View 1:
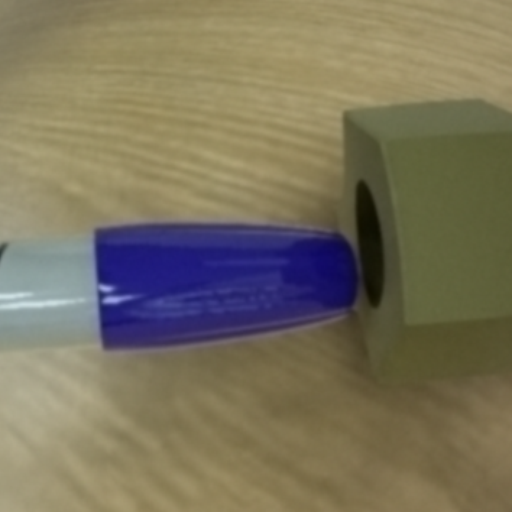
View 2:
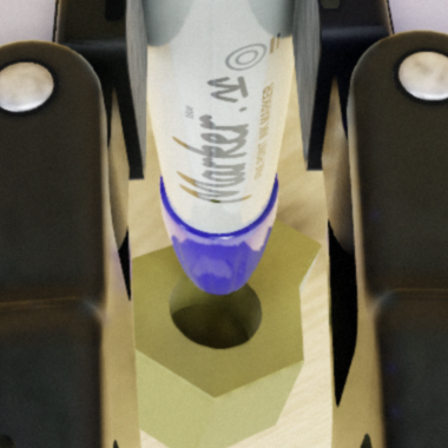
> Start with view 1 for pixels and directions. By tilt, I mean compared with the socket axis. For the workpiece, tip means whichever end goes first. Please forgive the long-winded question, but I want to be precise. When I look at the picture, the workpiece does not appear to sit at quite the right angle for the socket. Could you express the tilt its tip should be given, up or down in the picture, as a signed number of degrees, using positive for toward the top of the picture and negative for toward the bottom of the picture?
+1.9°

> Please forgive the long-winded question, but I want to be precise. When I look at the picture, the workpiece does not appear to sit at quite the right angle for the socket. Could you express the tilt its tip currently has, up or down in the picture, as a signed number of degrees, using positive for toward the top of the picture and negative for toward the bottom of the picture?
-1.9°

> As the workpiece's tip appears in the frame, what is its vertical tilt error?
Tip tilted down

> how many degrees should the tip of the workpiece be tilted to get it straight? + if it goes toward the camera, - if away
+21.1°

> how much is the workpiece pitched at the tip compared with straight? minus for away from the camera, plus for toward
-21.1°

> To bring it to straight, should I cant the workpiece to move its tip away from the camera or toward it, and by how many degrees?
Tip toward the camera, 21.1°

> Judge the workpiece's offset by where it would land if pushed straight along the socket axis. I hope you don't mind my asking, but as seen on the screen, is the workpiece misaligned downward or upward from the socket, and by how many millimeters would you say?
Downward, 4.6 mm

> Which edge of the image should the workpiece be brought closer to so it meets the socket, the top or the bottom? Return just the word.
top

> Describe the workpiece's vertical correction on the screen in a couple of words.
Move it up

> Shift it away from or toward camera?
Toward

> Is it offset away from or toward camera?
Away
